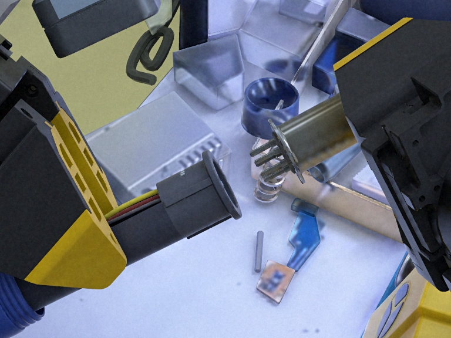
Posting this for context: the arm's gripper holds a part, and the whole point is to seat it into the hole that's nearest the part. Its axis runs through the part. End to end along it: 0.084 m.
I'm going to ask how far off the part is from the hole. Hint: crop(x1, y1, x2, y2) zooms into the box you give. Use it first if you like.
crop(160, 80, 360, 280)
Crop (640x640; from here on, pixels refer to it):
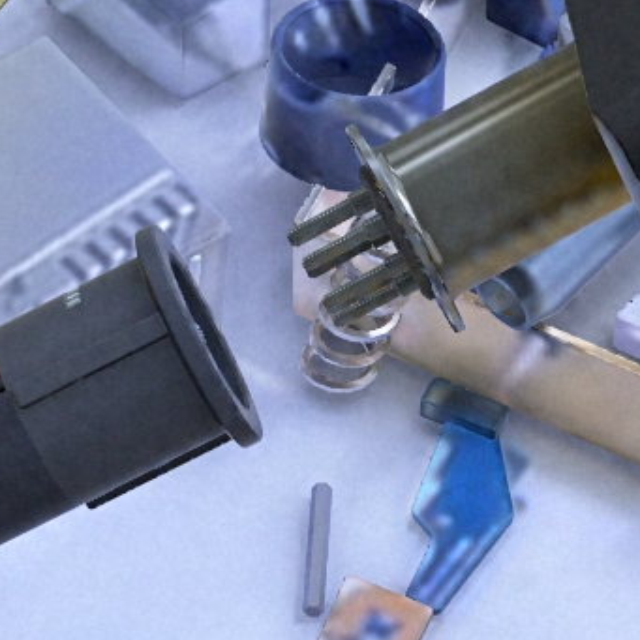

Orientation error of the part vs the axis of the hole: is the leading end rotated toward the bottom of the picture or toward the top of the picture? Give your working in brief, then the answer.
Leading end at [310, 280]
30 mm back along its center line: [525, 163]
If it were straight, that would be at [529, 170]
The difference has a component of 8.6 px toward the top of the picture
At about 8.16 px/mm, that's 8.6 / 8.16 = 1.1 mm
Its tail end leans asin(1.1 / 30) = 2° that way, so its leading end points toward the bottom of the picture
Answer: down

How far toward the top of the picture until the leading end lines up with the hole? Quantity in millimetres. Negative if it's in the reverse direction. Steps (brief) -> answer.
Leading end at [310, 280], hole at [208, 331]
Gap along the axis ≈ 14.1 mm
Pushed straight in, it lands at [208, 331]
Its miss has a component of 0.1 px toward the bottom of the picture
Scale that way ≈ 8.12 px/mm
Offset = 0.1 / 8.12 = 0.0 mm
Answer: 0.0

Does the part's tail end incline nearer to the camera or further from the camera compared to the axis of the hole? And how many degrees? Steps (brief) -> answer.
If it were straight, the part would be seen about 86° from end-on
It's seen about 90° from end-on
Its tail end leans 90 - 86 = 4° further from the camera, so its leading end points nearer to the camera
Answer: further, 4°

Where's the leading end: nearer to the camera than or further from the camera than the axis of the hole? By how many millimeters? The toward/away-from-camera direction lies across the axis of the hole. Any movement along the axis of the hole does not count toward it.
Hard to tell from this view: probably between 6.0 mm nearer and 5.0 mm further. A closer look or another angle would help.
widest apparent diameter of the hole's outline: 172 px
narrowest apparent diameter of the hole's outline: 16 px
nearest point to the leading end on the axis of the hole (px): [310, 280]
